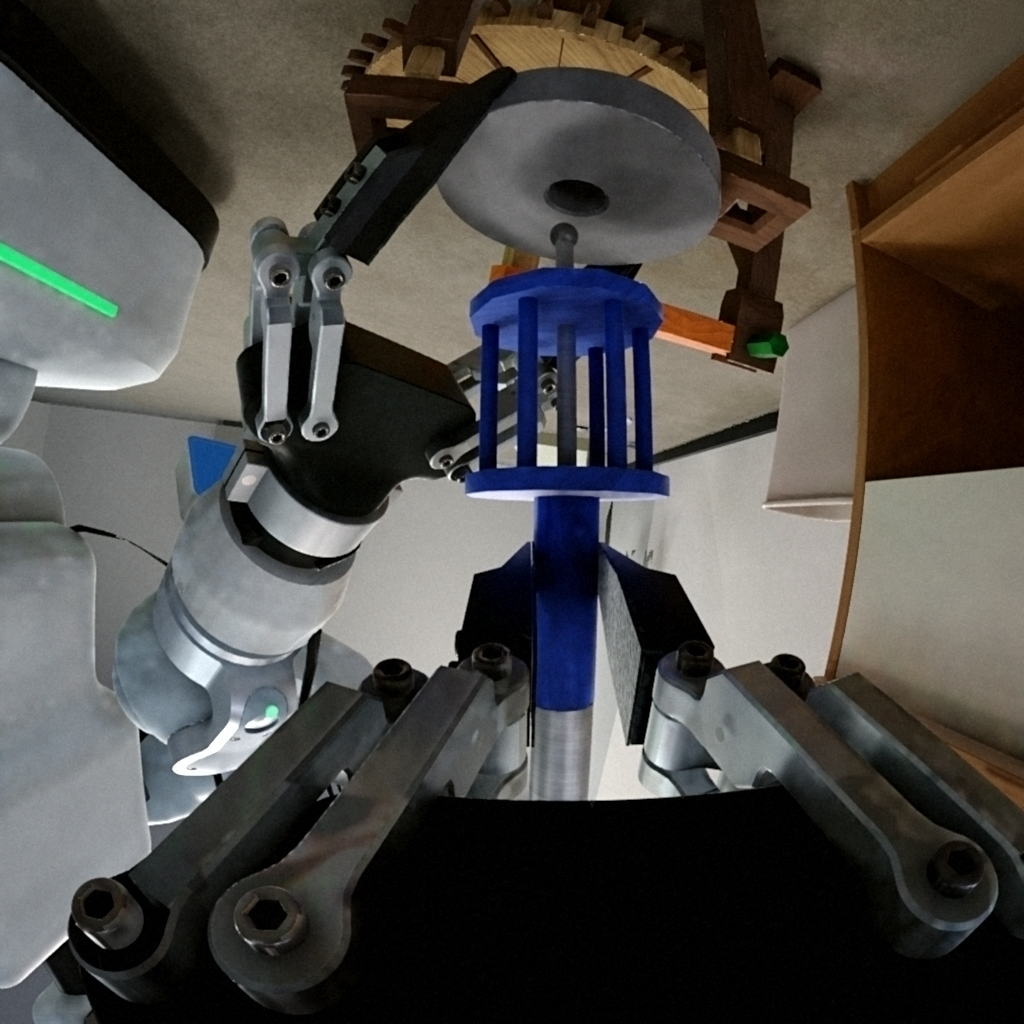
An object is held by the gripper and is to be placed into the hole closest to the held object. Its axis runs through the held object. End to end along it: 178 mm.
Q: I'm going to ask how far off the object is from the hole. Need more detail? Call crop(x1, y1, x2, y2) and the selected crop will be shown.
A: crop(490, 150, 650, 310)
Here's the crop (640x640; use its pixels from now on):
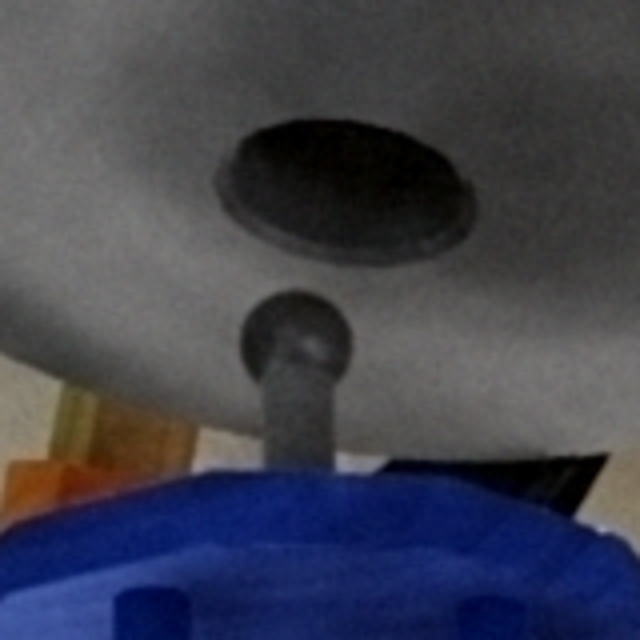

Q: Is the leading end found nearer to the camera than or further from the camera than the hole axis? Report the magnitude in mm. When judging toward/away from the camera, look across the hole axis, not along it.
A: further, 2.3 mm

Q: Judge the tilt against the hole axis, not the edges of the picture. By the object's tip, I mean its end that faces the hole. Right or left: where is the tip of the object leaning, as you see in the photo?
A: left

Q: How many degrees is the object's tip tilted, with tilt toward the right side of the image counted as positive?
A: -8°

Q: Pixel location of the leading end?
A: (294, 298)

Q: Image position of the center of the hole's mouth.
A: (345, 196)

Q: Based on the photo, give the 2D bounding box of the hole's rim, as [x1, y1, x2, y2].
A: [222, 124, 470, 262]

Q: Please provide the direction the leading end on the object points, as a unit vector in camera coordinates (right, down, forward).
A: [0.01, -1.00, 0.02]

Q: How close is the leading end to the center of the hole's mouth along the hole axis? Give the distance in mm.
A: 8.1 mm

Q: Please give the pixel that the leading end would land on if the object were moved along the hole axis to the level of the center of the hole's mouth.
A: (308, 208)

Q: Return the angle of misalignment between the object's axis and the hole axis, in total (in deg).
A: 8°

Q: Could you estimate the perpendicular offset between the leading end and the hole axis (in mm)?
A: 3.4 mm
